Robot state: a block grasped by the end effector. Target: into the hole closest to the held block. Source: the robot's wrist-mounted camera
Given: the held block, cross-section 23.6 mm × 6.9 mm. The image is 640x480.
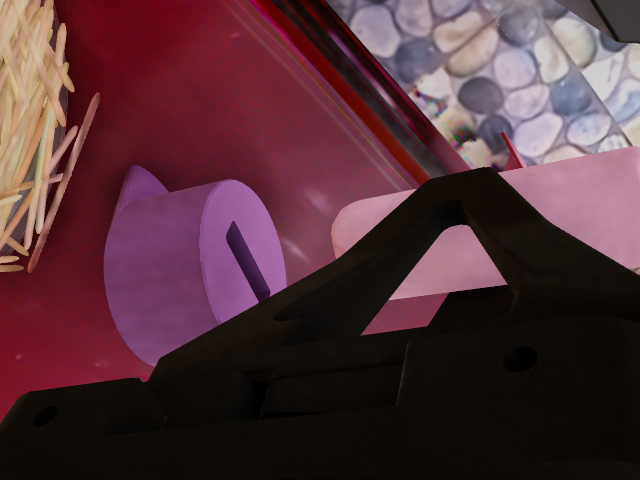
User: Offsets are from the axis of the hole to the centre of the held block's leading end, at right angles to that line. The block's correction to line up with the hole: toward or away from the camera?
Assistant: Away
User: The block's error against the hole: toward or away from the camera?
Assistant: Toward
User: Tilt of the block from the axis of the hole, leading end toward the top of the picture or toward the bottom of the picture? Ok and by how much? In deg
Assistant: up, 1 deg
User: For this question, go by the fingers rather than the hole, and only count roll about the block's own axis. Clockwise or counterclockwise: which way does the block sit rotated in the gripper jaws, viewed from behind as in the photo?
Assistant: Clockwise
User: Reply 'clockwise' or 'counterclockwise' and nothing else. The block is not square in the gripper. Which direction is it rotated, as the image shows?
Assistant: clockwise
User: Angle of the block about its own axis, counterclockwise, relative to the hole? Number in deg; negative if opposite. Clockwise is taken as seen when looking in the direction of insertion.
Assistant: -7
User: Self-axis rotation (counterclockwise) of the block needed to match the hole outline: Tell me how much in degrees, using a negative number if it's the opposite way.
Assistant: +7
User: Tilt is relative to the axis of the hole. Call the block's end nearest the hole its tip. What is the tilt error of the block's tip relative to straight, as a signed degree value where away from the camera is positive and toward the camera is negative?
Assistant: +5°
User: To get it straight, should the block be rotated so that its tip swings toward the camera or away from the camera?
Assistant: Toward the camera
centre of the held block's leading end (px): (340, 257)
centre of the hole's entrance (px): (249, 266)
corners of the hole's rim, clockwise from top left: (233, 219), (271, 292), (263, 311), (224, 237)
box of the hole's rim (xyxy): [224, 219, 271, 311]
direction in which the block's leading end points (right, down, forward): [-0.89, 0.16, 0.44]
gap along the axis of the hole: 0.027 m
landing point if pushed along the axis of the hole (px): (236, 275)
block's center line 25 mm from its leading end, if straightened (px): (446, 238)
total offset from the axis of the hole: 0.008 m
